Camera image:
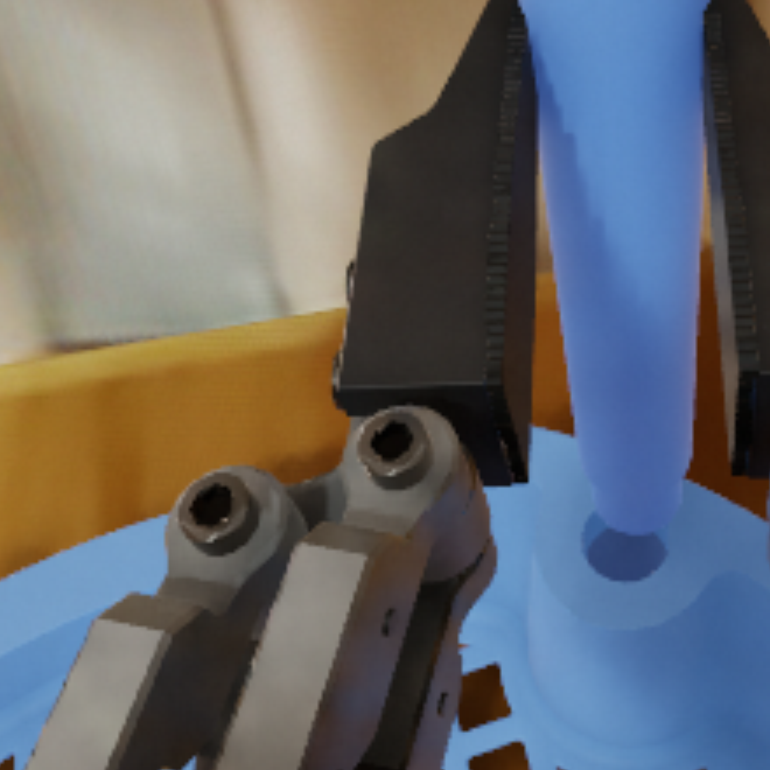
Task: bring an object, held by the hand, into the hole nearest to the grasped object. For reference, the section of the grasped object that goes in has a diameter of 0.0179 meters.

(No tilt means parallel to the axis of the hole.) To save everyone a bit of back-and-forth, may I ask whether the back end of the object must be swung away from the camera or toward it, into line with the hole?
Away
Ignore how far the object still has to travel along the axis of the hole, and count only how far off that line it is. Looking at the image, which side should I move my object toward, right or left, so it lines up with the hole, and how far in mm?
Left, 2.8 mm
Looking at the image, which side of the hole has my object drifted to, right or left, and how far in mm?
Right, 2.8 mm
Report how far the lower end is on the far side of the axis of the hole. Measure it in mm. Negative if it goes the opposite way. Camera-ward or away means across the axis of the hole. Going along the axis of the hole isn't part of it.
-0.6
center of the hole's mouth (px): (625, 539)
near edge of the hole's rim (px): (627, 581)
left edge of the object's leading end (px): (592, 494)
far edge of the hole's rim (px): (624, 498)
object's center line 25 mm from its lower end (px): (634, 436)
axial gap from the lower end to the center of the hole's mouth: 21.3 mm
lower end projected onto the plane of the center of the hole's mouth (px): (638, 541)
